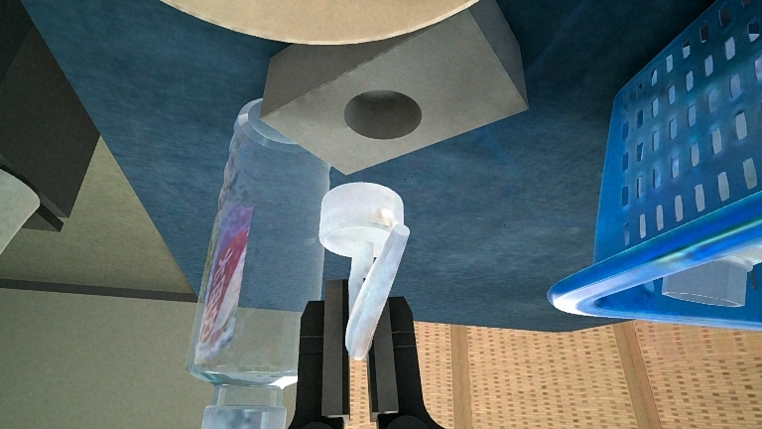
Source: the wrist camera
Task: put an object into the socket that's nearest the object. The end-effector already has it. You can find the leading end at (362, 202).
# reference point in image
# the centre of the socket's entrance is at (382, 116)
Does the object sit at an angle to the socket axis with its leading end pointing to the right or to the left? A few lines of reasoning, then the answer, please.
Leading end at (362, 202)
50 mm back along its center line: (359, 335)
If it were straight, that would be at (355, 337)
The difference has a component of 4.5 px to the right
At about 3.06 px/mm, that's 4.5 / 3.06 = 1.5 mm
Its rear end leans asin(1.5 / 50) = 2° that way, so its leading end points to the left
=> Left

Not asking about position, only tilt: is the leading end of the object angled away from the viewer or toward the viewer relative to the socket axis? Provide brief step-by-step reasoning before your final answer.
If it were straight, the object would be seen about 64° from end-on
It's seen about 60° from end-on
Its rear end leans 64 - 60 = 4° toward the viewer, so its leading end points away from the viewer
=> Away

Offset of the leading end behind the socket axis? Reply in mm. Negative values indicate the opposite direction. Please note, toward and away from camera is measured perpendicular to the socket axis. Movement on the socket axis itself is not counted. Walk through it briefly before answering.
Leading end at (362, 202), socket at (382, 116)
Gap along the axis ≈ 38.3 mm
Pushed straight in, it lands at (367, 120)
Its miss has a component of 4.3 px away from the viewer
Scale that way ≈ 1.5 px/mm
Offset = 4.3 / 1.5 = 2.9 mm
=> 2.9
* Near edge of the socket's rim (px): (384, 89)
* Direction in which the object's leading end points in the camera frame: [0.00, -0.88, 0.48]
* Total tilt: 5°
